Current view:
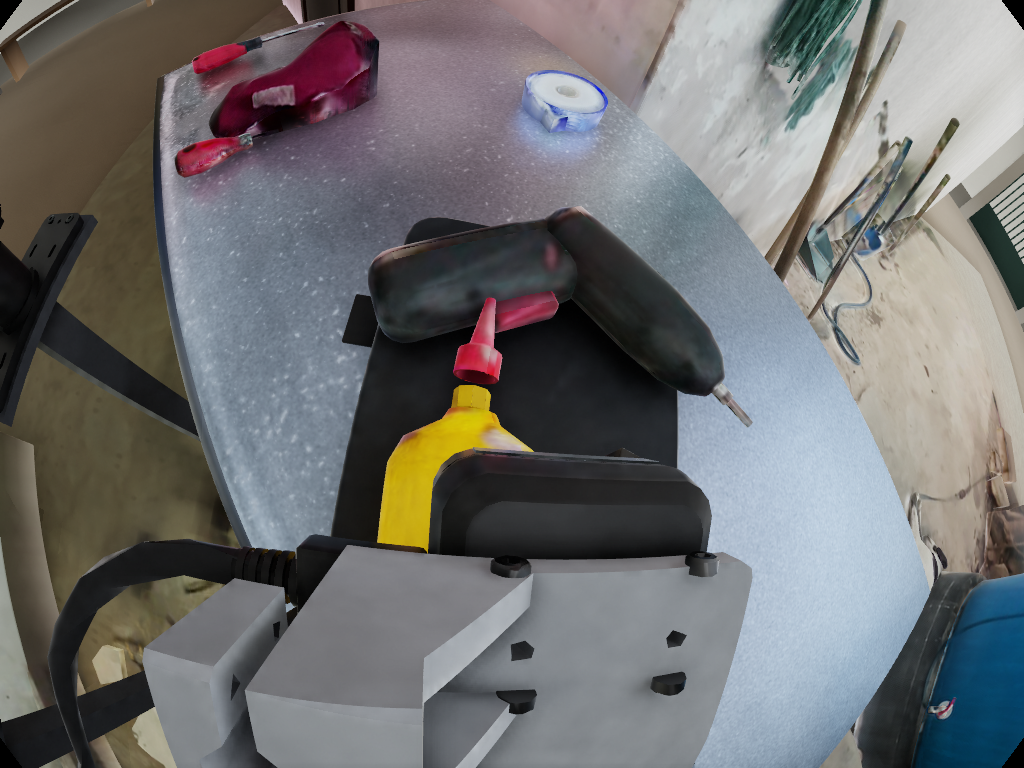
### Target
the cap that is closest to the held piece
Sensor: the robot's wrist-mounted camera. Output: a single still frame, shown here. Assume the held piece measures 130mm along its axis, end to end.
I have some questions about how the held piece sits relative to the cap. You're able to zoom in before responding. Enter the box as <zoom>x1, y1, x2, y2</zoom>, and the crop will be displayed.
<zoom>430, 320, 560, 450</zoom>
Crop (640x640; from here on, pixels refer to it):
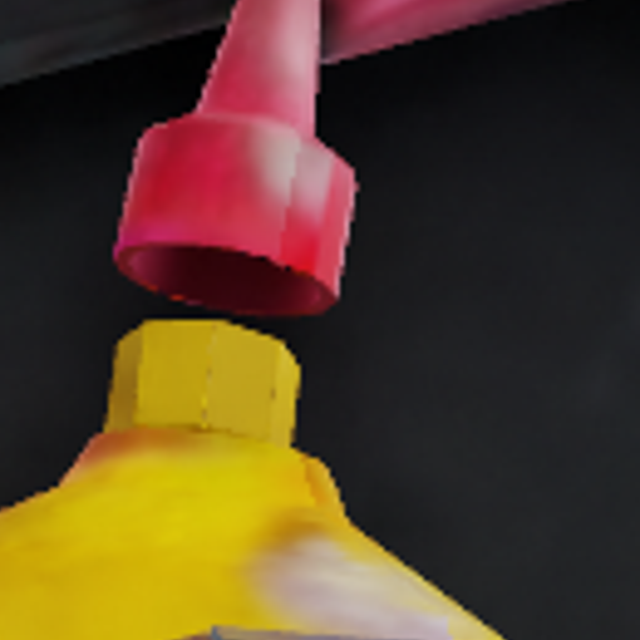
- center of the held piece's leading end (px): (208, 354)
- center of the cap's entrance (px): (224, 278)
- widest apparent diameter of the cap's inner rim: 191 px
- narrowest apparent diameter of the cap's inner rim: 56 px
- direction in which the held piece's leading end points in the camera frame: [0.08, -0.91, 0.40]
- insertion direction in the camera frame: [0.18, -0.94, 0.29]
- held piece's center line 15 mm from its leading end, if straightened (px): (172, 527)
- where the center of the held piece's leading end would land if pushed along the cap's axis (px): (229, 260)
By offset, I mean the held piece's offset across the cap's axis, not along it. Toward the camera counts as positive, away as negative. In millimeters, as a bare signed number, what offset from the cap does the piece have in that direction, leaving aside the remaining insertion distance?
5.6
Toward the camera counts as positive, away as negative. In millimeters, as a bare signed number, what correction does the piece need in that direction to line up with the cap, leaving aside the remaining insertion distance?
-5.6
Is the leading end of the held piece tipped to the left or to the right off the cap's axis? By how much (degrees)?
left, 4°
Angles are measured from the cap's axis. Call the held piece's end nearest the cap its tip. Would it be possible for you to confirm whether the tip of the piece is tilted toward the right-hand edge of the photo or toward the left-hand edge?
It is tilted toward the left-hand edge.
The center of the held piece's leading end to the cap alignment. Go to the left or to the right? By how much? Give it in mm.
left, 0.1 mm
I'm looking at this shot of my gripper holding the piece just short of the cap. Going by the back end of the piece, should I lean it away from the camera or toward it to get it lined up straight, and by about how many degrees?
Away from the camera, 7°
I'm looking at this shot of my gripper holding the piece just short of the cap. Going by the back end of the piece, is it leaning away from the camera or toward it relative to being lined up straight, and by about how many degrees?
Toward the camera, 7°
